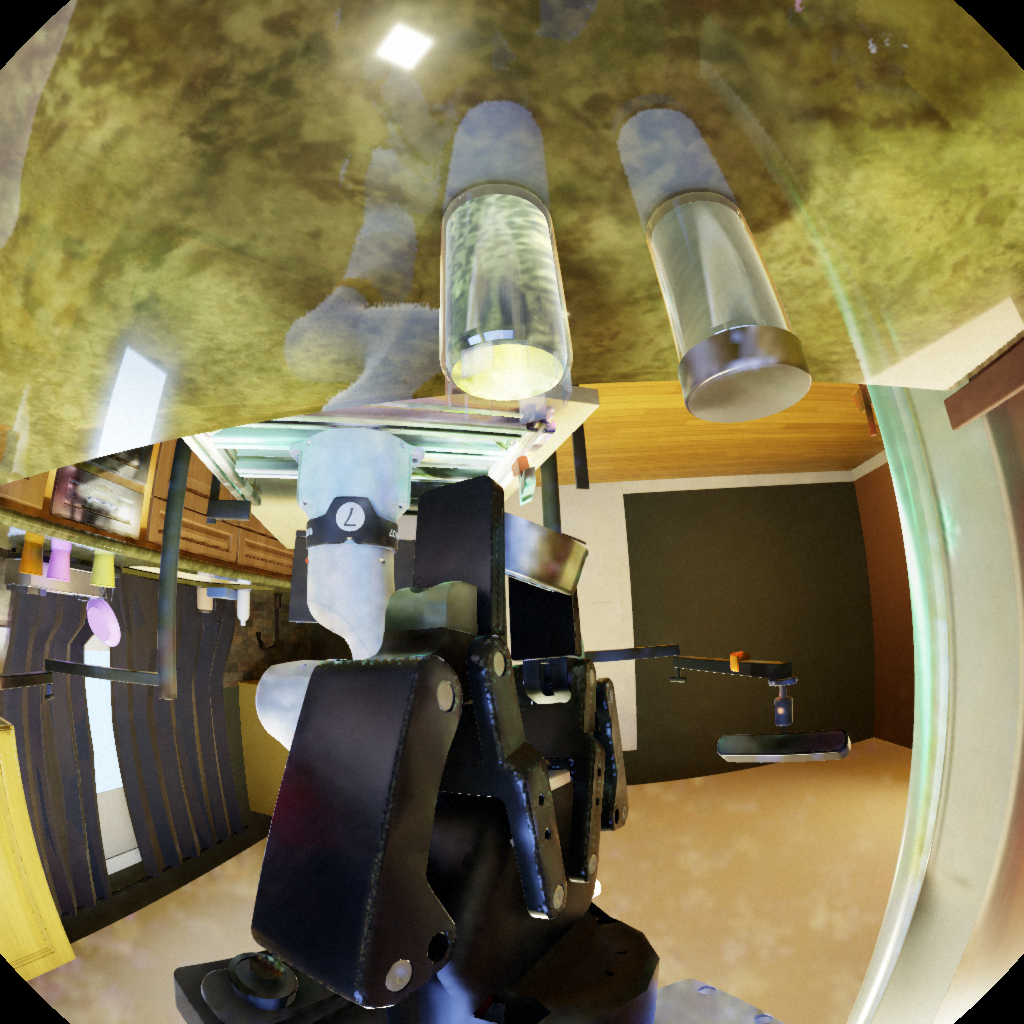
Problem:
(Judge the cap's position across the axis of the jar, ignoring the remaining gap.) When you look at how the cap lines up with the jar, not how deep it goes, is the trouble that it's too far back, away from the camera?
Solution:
Yes
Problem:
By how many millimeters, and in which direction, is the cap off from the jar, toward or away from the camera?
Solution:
2 mm away from the camera
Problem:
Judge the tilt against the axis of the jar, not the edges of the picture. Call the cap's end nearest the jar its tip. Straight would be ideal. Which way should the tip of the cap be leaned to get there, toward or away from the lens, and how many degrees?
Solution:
Away from the lens, 4°
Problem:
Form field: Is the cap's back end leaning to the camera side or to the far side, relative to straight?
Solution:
The back end leans 4° to the far side.
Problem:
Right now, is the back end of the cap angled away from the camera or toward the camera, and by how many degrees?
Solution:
Away from the camera, 4 degrees
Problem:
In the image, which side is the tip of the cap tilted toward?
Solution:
Right
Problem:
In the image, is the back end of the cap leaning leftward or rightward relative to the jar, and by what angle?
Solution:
Leftward, 22°
